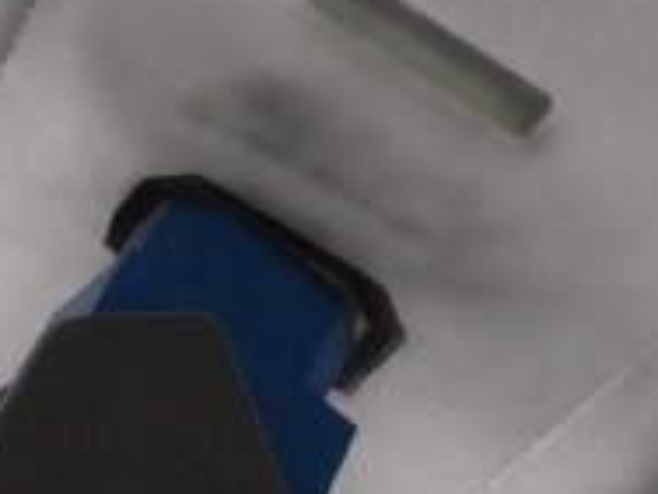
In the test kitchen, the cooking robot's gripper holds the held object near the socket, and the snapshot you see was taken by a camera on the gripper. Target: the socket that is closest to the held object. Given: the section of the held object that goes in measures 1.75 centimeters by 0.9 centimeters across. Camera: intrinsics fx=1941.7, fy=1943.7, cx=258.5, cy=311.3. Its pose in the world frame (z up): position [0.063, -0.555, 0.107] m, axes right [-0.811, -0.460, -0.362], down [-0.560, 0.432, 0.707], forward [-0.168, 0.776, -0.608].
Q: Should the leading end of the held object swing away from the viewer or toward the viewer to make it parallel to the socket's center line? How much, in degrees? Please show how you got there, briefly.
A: If it were straight, the held object would be seen about 52° from end-on
It's seen about 51° from end-on
Its tail end leans 52 - 51 = 1° toward the viewer, so its leading end points away from the viewer
Final answer: 1 deg toward
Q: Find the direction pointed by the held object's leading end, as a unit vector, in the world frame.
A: [-0.02, 0.01, -1.00]
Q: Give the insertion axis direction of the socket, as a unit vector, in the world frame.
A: [0.00, 0.00, -1.00]
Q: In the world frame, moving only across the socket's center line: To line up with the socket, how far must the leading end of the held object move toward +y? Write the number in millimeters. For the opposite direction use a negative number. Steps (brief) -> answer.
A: Move to the right ≈ 0.2 mm, along [-0.98, -0.20, 0.00]
Move away from the viewer ≈ 2.6 mm, along [-0.20, 0.98, 0.00]
y: 0.2 × -0.2 + 2.6 × 0.98 = 2.5 mm
Final answer: +2.5
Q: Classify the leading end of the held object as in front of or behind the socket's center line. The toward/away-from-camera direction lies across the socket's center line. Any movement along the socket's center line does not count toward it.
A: In front
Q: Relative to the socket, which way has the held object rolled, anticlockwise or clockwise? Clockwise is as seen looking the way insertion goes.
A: Clockwise
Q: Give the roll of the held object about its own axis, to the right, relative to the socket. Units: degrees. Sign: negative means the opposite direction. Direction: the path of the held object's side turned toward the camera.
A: +10
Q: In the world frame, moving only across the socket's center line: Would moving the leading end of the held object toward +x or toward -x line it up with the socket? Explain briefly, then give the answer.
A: Move to the right ≈ 0.2 mm, along [-0.98, -0.20, 0.00]
Move away from the viewer ≈ 2.6 mm, along [-0.20, 0.98, 0.00]
x: 0.2 × -0.98 + 2.6 × -0.2 = -0.7 mm
Final answer: -x
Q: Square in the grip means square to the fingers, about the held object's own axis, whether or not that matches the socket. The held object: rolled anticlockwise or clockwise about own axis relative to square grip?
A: Clockwise
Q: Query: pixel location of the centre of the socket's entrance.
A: [257, 276]
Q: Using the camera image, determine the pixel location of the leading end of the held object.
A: [256, 273]
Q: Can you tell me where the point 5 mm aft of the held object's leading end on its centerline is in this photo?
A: [231, 320]
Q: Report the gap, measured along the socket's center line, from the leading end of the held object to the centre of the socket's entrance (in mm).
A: 1.8
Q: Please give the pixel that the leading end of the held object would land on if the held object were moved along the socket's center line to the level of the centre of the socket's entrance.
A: [265, 256]
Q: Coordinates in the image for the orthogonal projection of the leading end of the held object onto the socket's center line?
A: [248, 293]
